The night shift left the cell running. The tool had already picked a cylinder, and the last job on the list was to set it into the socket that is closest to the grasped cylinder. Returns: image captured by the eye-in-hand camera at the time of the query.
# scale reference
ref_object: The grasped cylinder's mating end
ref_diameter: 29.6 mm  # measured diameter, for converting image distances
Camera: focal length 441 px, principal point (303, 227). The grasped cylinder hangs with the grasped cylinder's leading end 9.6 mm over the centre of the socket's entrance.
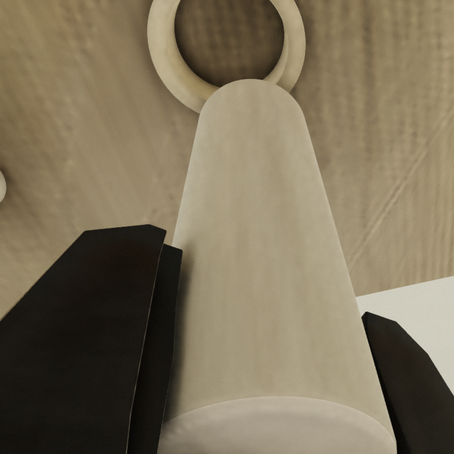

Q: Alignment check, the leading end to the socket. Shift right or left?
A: Left
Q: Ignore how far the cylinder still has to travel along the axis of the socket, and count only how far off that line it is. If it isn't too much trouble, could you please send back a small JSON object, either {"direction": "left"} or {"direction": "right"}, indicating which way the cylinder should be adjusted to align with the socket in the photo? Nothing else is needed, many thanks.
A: {"direction": "left"}
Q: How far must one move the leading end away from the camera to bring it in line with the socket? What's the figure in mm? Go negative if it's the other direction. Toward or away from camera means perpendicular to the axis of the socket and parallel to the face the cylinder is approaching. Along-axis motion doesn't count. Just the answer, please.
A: -19.2
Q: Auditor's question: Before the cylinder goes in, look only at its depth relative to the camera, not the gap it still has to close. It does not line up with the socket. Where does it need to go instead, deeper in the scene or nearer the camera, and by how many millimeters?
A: Nearer the camera, 19.2 mm
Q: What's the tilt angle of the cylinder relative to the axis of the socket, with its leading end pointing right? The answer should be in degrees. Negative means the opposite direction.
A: 0
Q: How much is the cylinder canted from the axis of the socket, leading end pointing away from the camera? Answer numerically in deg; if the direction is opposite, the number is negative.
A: -1
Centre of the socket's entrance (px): (228, 47)
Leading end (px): (253, 132)
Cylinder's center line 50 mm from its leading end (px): (251, 245)
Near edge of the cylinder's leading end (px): (257, 78)
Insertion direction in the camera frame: [-0.10, -0.57, 0.81]
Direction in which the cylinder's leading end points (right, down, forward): [-0.09, -0.59, 0.81]
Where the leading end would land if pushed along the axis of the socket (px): (252, 119)
